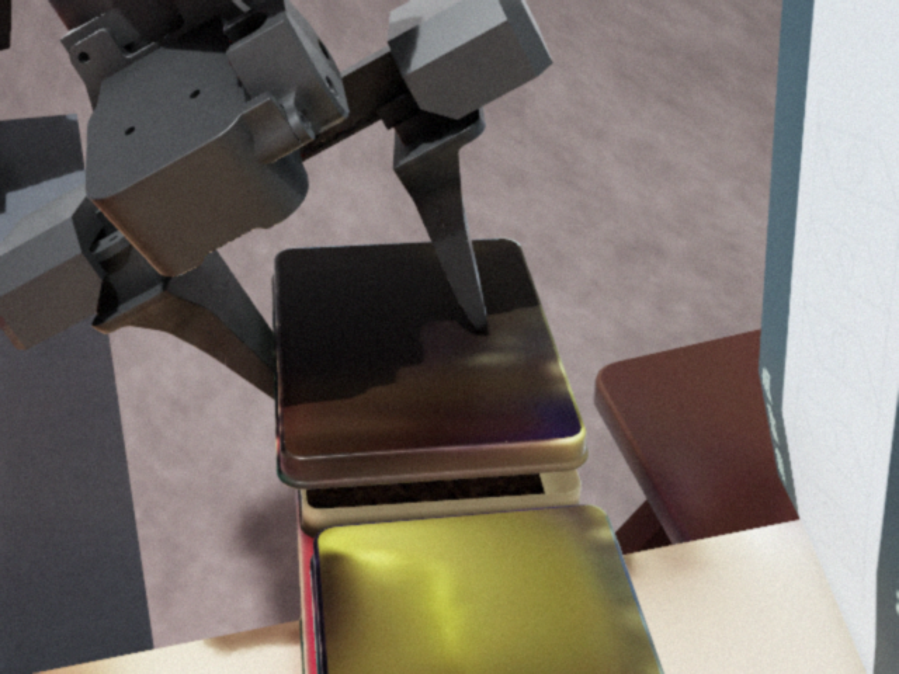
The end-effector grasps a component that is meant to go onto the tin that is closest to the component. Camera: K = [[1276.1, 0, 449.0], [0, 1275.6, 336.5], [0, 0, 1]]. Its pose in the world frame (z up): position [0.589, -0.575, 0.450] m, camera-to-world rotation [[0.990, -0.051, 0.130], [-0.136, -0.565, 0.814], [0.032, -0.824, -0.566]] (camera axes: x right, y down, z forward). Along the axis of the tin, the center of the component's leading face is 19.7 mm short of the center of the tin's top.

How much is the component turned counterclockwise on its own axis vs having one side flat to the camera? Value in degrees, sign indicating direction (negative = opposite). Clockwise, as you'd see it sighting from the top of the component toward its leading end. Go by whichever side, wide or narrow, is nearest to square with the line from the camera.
6.3
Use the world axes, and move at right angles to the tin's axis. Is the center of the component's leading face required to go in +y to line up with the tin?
Yes
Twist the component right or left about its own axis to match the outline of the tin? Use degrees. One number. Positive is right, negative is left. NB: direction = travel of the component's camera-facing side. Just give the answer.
0.4
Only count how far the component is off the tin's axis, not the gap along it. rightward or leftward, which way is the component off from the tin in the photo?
leftward
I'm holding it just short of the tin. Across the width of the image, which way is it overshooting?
To the left.
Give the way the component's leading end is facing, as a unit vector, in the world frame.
[0.01, -0.01, -1.00]
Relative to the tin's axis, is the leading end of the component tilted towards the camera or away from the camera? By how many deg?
Towards, 0.7°
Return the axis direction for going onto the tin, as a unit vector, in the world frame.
[0.00, 0.00, -1.00]
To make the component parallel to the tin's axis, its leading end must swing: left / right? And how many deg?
Left, 0.8°
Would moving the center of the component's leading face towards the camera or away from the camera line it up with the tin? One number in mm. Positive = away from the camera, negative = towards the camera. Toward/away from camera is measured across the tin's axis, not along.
11.6
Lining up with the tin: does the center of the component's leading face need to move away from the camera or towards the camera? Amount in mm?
Away, 11.6 mm
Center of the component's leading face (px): [415, 360]
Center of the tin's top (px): [423, 387]
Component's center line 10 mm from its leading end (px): [415, 336]
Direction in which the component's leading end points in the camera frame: [-0.02, 0.83, 0.56]
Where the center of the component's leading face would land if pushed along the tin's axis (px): [414, 407]
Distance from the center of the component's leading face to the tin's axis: 12.0 mm
